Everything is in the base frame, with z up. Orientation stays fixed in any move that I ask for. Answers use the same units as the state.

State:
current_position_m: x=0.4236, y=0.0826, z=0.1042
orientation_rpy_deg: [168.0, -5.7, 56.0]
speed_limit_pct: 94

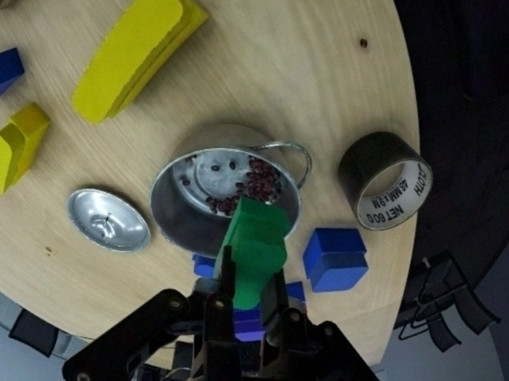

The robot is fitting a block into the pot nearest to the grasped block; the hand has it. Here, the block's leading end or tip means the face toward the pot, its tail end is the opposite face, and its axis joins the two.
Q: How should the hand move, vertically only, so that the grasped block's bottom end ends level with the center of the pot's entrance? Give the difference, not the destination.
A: x=0.0000, y=0.0000, z=-0.0234
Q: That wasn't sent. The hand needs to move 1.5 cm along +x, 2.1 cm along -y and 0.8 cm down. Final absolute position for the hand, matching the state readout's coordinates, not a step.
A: x=0.4386, y=0.0616, z=0.0962
